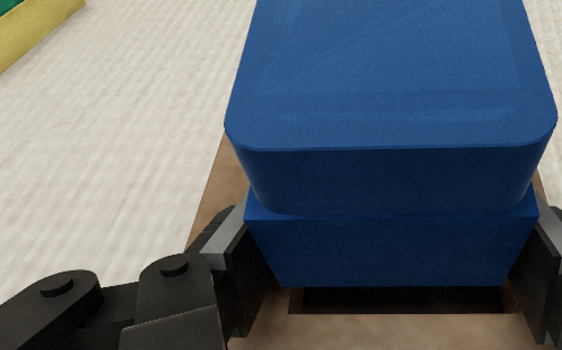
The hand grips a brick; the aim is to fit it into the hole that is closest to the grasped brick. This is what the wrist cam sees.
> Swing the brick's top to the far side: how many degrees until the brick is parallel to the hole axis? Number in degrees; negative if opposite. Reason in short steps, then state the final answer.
If it were straight, the brick would be seen about 39° from end-on
It's seen about 34° from end-on
Its top leans 39 - 34 = 5° to the near side, so its bottom points to the far side
=> +5

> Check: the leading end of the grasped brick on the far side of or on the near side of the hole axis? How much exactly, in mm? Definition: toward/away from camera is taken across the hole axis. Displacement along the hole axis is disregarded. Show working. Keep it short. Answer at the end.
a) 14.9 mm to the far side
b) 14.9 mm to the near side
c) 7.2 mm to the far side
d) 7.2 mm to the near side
Bottom at (388, 195), hole at (399, 219)
Gap along the axis ≈ 3.7 mm
Pushed straight in, it lands at (389, 202)
Its miss has a component of 17.7 px to the far side
Scale that way ≈ 2.46 px/mm
Offset = 17.7 / 2.46 = 7.2 mm
=> c

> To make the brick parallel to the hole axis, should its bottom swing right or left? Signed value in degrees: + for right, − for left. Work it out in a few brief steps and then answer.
Bottom at (388, 195)
50 mm back along its center line: (387, 70)
If it were straight, that would be at (383, 59)
The difference has a component of 3.5 px right
At about 4.4 px/mm, that's 3.5 / 4.4 = 0.8 mm
Its top leans asin(0.8 / 50) = 1° that way, so its bottom points left
=> +1
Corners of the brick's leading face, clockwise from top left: (302, 126), (475, 122), (502, 286), (280, 287)
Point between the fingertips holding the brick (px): (390, 220)
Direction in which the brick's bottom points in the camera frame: [0.05, 0.54, 0.84]
